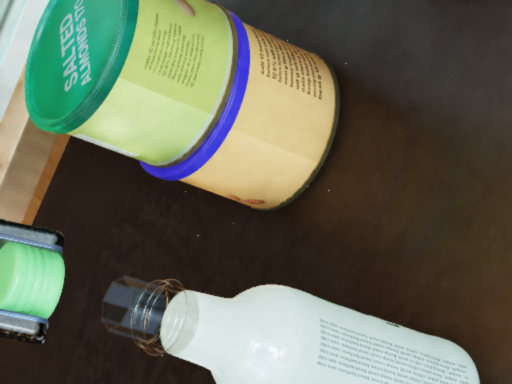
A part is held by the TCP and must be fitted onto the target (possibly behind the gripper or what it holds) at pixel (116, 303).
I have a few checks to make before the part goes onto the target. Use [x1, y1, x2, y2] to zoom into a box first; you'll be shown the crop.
[0, 150, 230, 380]
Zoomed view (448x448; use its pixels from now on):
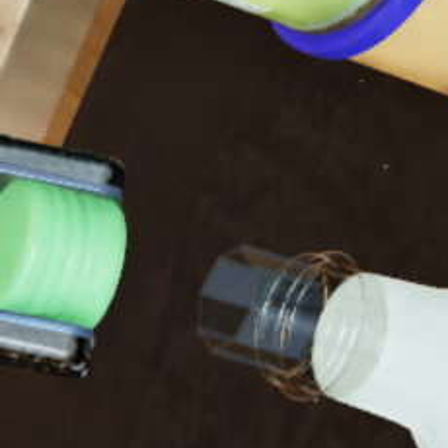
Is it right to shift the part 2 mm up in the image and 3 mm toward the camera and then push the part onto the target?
No. Swing the part's back end 6 degrees toward the camera, pivoting on its leading end. Then make that move, and guide it straight on.
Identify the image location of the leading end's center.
[94, 268]
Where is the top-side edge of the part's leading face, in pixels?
[113, 198]
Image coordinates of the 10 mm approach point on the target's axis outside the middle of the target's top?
[180, 284]
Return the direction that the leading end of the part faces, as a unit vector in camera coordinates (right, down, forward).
[0.83, 0.27, 0.48]
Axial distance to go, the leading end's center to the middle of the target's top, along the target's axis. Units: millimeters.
26 mm
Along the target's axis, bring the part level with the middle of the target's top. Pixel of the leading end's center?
[216, 305]
